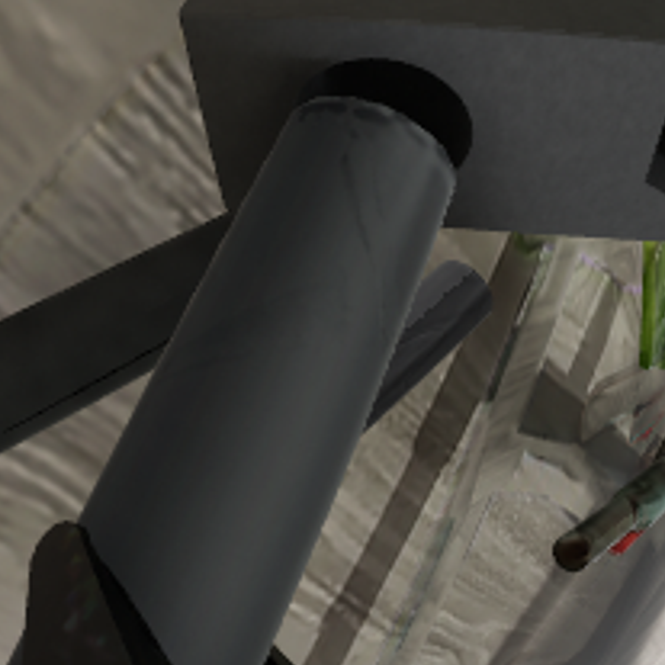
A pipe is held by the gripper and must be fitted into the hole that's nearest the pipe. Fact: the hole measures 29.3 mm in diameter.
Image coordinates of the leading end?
(369, 157)

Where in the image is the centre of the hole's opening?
(380, 131)

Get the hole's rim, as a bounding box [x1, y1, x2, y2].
[290, 58, 472, 193]

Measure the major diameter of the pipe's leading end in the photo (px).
179

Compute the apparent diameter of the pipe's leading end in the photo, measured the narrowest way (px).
99

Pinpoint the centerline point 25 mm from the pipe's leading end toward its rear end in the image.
(308, 293)

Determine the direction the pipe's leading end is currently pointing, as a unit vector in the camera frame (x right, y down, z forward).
[0.37, -0.77, 0.53]

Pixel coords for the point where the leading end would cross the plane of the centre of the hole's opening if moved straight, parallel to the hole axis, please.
(373, 136)

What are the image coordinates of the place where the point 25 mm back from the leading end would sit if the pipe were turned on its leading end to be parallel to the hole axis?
(347, 288)

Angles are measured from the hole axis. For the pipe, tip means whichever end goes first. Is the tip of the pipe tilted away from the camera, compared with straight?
No

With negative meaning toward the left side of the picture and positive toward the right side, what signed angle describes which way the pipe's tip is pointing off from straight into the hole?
+12°

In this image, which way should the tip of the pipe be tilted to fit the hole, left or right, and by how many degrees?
Left, 12 degrees

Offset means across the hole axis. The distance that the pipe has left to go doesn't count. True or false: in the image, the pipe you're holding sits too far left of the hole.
True

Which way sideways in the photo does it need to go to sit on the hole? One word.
right
